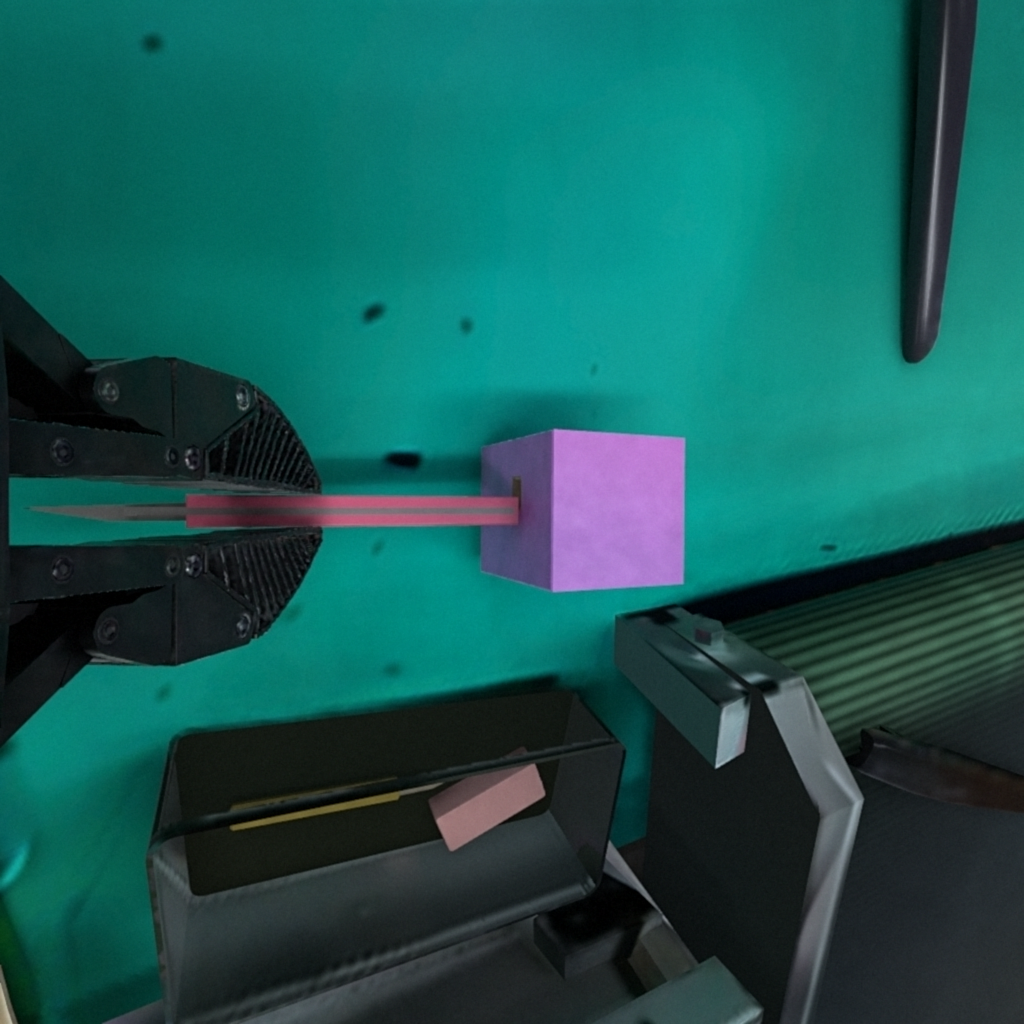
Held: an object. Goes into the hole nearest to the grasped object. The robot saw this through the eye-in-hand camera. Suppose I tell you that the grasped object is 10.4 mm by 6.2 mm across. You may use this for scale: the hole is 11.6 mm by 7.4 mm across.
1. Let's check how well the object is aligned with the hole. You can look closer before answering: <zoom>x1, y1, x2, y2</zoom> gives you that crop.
<zoom>420, 460, 550, 590</zoom>
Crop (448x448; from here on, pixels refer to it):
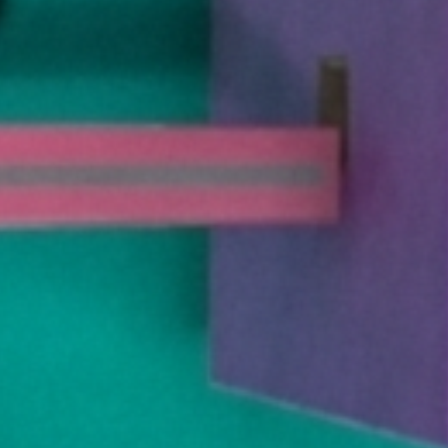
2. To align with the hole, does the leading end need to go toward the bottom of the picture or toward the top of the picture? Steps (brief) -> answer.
Leading end at [331, 174], hole at [333, 116]
Gap along the axis ≈ 1.3 mm
Pushed straight in, it lands at [342, 174]
Its miss has a component of 57.6 px toward the bottom of the picture
Scale that way ≈ 9.04 px/mm
Offset = 57.6 / 9.04 = 6.4 mm
Answer: up
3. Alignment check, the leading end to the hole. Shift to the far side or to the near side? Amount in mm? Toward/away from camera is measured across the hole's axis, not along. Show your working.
Leading end at [331, 174], hole at [333, 116]
Gap along the axis ≈ 1.3 mm
Pushed straight in, it lands at [342, 174]
Its miss has a component of 9.3 px to the near side
Scale that way ≈ 3.83 px/mm
Offset = 9.3 / 3.83 = 2.4 mm
Answer: far side, 2.4 mm
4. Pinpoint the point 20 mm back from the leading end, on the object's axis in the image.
[156, 174]
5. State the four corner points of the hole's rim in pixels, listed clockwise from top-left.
[320, 65], [348, 63], [347, 169], [319, 168]
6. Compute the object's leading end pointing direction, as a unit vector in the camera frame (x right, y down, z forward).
[0.93, 0.00, 0.36]
